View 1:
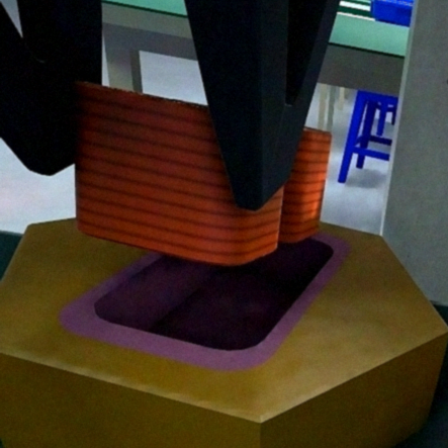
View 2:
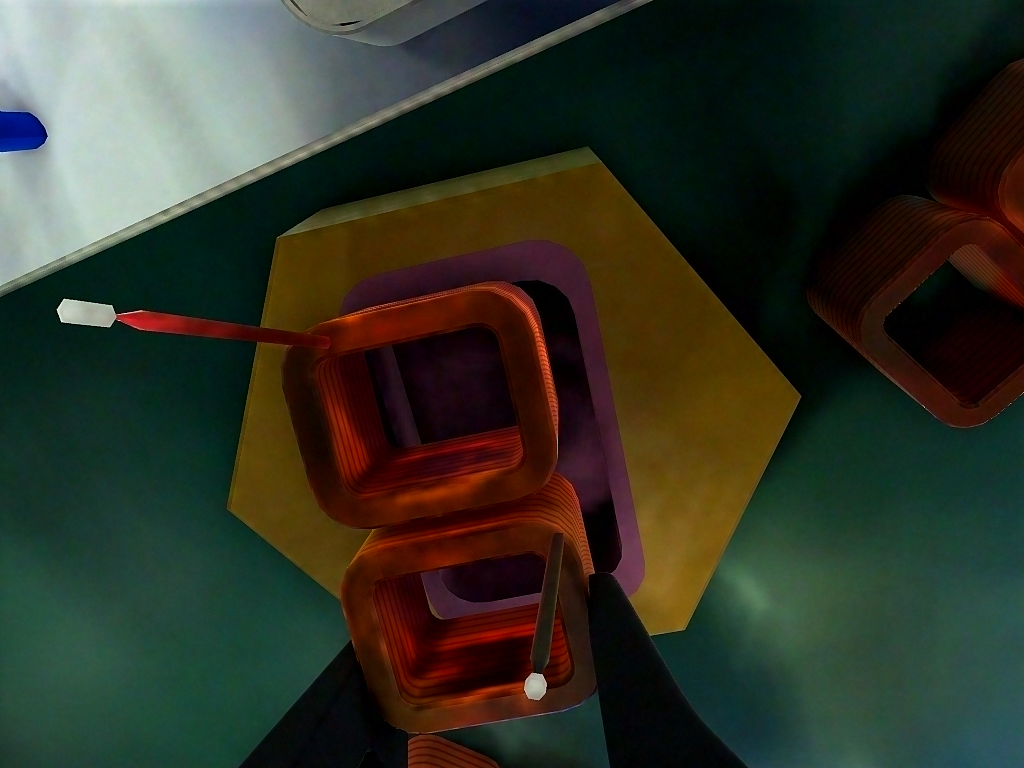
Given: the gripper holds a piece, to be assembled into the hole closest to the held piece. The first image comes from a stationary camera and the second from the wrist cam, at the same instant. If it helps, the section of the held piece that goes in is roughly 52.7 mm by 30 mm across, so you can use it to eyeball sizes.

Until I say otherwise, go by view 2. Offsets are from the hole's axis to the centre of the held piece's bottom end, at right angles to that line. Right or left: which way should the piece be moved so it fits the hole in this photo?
right
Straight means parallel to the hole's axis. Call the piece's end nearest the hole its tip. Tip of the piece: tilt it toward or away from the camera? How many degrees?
Toward, 11°
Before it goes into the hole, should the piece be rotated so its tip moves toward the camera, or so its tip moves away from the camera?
It should be rotated so its tip moves toward the camera.
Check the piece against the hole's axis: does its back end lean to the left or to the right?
left
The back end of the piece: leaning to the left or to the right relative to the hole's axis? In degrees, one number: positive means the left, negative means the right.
4
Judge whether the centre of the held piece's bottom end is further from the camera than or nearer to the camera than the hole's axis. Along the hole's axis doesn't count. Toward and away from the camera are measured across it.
nearer
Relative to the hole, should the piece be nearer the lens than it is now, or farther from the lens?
Farther
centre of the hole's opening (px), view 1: [232, 273]
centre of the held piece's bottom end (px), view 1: [218, 230]
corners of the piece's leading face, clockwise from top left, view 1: [57, 229], [209, 205], [324, 231], [231, 271]
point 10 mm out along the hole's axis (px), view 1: [231, 227]
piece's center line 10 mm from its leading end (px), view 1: [221, 180]
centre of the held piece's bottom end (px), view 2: [469, 470]
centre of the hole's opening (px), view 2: [502, 456]
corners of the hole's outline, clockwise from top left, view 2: [356, 316], [565, 271], [628, 577], [450, 608]
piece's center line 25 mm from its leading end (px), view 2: [441, 535]
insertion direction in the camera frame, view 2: [0.02, -0.38, 0.92]
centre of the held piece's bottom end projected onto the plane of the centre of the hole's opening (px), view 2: [472, 447]
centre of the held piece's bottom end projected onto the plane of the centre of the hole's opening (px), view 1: [218, 264]
